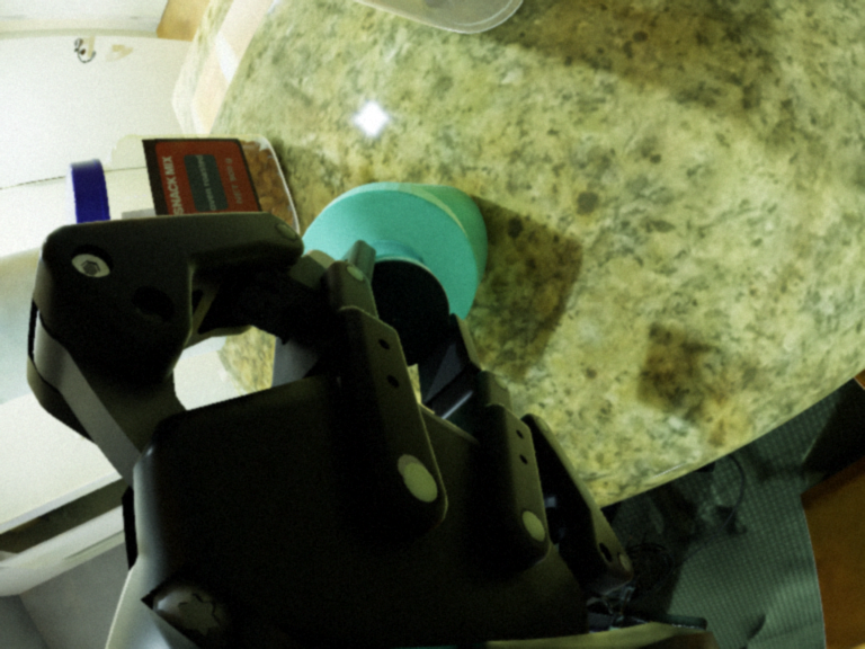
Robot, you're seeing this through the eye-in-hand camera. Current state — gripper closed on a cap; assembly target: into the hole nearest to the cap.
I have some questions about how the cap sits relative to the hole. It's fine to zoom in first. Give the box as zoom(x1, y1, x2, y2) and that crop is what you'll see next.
zoom(240, 180, 490, 430)
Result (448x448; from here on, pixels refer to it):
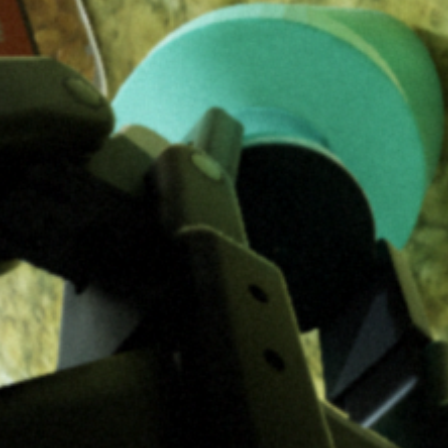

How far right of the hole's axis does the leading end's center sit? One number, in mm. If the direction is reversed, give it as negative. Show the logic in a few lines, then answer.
Leading end at (268, 226), hole at (259, 183)
Gap along the axis ≈ 35.1 mm
Pushed straight in, it lands at (274, 162)
Its miss has a component of 13.0 px right
Scale that way ≈ 3.89 px/mm
Offset = 13.0 / 3.89 = 3.3 mm
Final answer: +3.3

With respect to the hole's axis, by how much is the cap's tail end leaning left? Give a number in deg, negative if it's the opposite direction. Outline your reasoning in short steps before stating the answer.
Leading end at (268, 226)
10 mm back along its center line: (273, 241)
If it were straight, that would be at (266, 249)
The difference has a component of 6.4 px right
At about 5.06 px/mm, that's 6.4 / 5.06 = 1.3 mm
Its tail end leans asin(1.3 / 10) = 7° that way, so its leading end points left
Final answer: -7

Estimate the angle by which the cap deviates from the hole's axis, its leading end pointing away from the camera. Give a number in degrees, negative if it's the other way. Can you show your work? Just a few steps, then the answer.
Leading end at (268, 226)
10 mm back along its center line: (273, 241)
If it were straight, that would be at (266, 249)
The difference has a component of 8.1 px towards the camera
At about 4.43 px/mm, that's 8.1 / 4.43 = 1.8 mm
Its tail end leans asin(1.8 / 10) = 10° that way, so its leading end points away from the camera
Final answer: +10

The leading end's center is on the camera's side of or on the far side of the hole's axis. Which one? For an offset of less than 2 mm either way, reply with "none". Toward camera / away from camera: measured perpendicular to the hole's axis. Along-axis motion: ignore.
Camera's side
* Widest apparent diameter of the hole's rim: 161 px
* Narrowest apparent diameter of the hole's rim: 146 px
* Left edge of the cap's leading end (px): (172, 218)
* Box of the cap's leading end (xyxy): [172, 131, 362, 313]
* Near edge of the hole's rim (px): (268, 107)
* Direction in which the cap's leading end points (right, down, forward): [-0.20, -0.35, 0.92]
